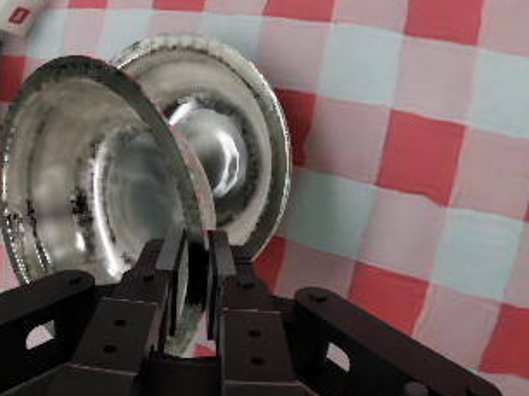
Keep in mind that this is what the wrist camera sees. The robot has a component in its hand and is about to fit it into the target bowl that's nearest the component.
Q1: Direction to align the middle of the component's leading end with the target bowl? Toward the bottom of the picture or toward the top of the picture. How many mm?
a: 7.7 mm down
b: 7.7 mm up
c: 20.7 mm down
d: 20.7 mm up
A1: d
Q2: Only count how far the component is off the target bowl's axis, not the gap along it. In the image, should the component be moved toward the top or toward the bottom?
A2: Top
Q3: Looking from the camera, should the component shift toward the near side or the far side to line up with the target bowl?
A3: Far side
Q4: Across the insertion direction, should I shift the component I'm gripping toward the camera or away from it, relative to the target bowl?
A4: I should shift it away from the camera.
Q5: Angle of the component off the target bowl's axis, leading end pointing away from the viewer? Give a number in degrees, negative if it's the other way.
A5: -10
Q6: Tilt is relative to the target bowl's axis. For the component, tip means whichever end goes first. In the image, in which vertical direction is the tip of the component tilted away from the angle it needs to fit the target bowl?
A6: Up
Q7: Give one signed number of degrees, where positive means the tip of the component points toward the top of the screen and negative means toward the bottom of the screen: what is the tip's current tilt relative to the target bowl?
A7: 6
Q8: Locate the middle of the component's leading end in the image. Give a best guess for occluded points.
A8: (148, 205)
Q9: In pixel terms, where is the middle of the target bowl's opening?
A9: (162, 161)
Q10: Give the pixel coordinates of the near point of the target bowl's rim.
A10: (275, 151)
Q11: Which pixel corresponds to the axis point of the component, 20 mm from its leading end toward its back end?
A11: (116, 214)
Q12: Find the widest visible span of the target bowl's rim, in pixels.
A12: 234
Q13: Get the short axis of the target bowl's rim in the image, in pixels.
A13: 196
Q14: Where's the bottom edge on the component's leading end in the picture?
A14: (159, 279)
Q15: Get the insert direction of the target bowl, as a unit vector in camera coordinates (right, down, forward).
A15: [0.46, -0.01, 0.89]
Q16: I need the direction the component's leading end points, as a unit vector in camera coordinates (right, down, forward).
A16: [0.58, -0.13, 0.80]
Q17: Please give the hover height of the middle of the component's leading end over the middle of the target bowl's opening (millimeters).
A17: 19.0
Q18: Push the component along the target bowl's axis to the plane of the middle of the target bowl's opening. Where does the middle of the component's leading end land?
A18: (170, 202)
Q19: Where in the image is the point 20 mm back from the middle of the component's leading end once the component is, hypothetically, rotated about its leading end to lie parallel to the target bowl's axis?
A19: (121, 209)
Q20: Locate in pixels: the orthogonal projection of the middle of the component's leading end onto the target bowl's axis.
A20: (139, 161)
